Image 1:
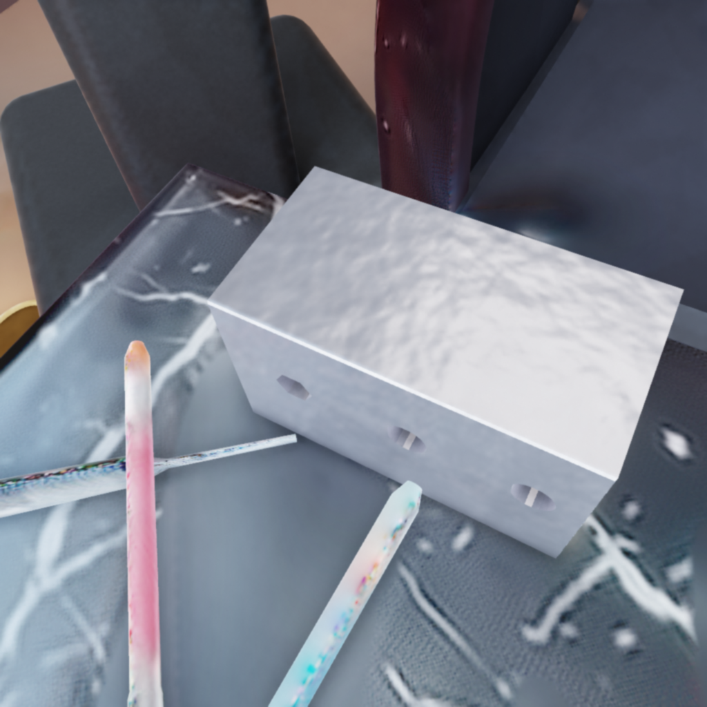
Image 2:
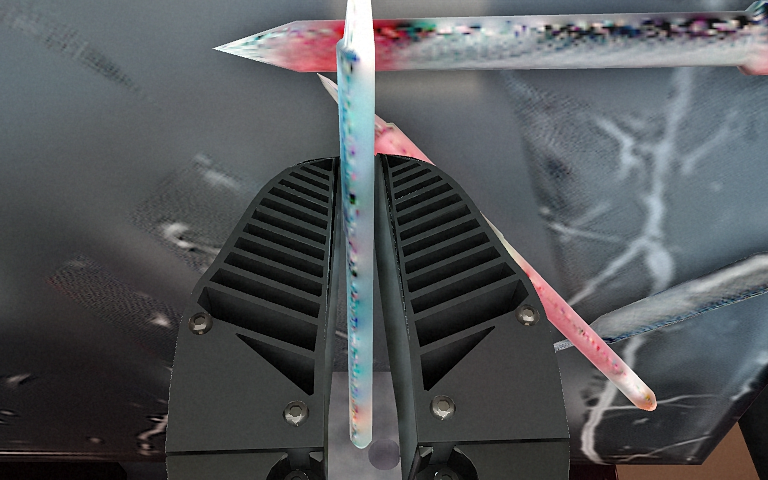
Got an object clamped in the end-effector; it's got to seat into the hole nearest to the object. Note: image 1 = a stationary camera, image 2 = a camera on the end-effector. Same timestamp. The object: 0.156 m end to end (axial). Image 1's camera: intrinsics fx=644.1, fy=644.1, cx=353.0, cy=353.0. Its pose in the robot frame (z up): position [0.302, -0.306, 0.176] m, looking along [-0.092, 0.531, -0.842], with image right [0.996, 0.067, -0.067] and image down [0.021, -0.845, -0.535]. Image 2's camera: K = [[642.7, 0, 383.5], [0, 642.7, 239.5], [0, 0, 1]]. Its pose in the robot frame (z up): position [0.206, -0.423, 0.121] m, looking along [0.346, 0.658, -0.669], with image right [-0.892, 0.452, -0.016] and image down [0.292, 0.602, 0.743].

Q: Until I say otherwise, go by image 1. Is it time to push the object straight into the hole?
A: No. Tilt the object's back end 3° to the right and 5° nearer to the camera, pivoting on its leading end. Shift the object 6.9 mm to the left and 1.6 mm further from the camera. Then slide it straight in.

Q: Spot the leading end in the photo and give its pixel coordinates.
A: (414, 485)

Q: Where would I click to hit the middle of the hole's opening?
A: (405, 439)

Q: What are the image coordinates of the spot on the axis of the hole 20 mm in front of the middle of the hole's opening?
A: (367, 510)

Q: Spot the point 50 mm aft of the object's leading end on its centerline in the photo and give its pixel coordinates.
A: (295, 692)

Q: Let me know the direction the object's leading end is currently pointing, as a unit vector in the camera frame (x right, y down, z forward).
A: [0.52, -0.77, 0.36]

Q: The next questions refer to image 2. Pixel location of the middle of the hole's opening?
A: (384, 454)

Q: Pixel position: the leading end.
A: (361, 442)

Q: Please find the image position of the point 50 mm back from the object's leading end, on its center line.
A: (360, 348)

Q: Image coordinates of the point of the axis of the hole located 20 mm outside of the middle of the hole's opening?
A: (382, 427)

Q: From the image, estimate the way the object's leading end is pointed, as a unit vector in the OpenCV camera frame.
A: [-0.02, 0.72, 0.69]

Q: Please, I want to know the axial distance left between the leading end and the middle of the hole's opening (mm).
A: 9.8 mm

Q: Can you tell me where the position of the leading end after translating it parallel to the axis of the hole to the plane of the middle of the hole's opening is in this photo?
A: (363, 455)

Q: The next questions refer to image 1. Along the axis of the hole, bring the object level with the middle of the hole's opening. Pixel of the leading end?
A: (432, 450)

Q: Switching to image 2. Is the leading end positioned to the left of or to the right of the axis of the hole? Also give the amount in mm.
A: Left, 7.1 mm

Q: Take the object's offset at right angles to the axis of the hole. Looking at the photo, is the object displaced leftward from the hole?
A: Yes

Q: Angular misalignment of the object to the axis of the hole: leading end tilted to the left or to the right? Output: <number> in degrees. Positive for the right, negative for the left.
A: -4
